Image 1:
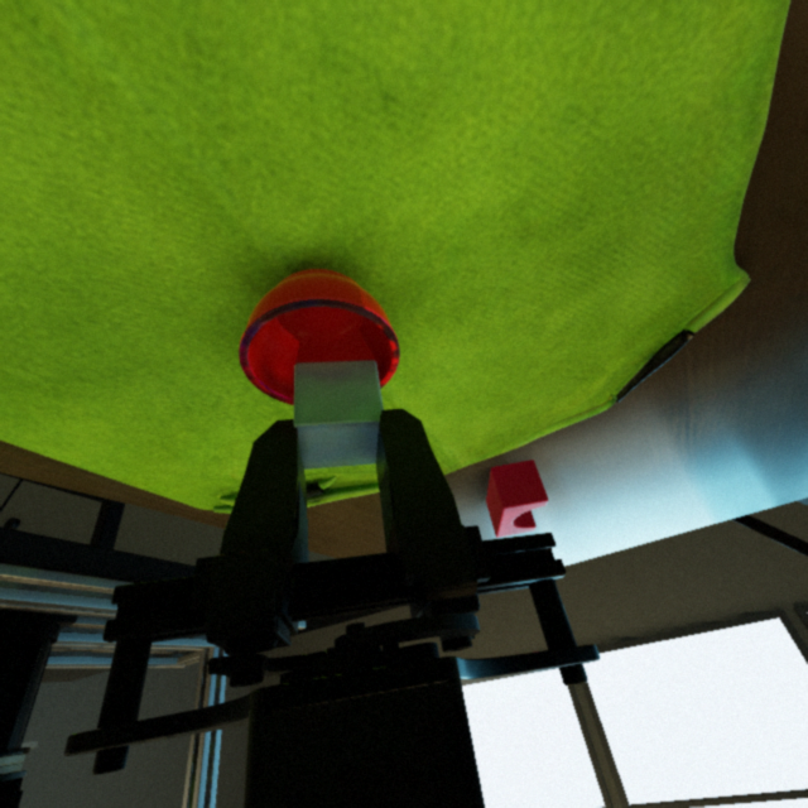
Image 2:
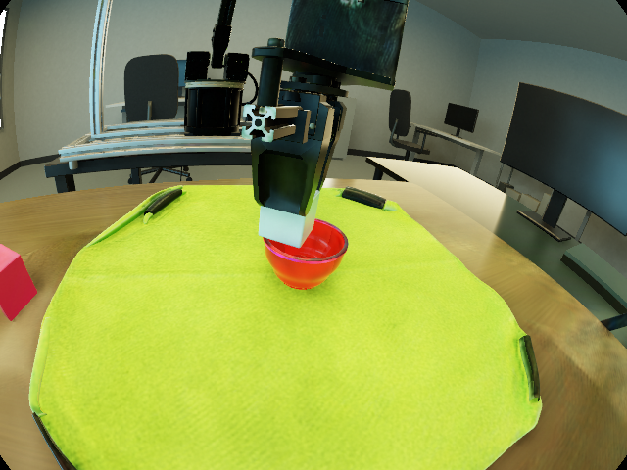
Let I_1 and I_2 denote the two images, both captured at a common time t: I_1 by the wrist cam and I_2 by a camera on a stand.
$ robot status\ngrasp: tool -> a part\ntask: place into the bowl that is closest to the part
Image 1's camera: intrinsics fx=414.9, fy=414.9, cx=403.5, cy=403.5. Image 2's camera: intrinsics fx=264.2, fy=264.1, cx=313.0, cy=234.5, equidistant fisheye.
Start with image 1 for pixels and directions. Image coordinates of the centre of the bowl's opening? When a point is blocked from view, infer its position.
[322, 362]
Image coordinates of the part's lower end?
[336, 385]
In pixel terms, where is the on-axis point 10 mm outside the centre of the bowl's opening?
[323, 388]
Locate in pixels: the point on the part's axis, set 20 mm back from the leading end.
[340, 436]
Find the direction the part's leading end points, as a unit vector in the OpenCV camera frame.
[-0.15, -0.78, 0.60]
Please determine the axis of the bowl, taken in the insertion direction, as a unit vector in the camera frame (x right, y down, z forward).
[-0.15, -0.80, 0.58]
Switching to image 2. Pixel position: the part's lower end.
[286, 232]
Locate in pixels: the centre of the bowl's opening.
[306, 235]
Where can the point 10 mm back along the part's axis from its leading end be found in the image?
[289, 215]
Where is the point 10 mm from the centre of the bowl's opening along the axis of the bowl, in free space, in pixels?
[308, 219]
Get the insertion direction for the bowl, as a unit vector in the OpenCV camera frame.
[-0.14, 0.86, 0.49]
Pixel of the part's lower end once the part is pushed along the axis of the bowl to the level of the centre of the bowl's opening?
[286, 233]
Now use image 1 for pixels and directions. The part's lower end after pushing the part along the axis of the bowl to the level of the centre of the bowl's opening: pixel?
[336, 382]
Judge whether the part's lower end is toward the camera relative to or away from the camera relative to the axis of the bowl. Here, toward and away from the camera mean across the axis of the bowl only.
away
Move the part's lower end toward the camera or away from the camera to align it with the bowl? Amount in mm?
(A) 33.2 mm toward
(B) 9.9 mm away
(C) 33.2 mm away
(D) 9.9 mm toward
D
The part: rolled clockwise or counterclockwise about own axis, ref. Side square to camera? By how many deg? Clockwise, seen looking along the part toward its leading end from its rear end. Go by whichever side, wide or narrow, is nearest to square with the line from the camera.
clockwise, 1.2°
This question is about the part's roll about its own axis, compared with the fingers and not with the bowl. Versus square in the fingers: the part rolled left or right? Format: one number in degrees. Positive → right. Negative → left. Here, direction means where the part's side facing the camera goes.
0.9
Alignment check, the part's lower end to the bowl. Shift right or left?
left
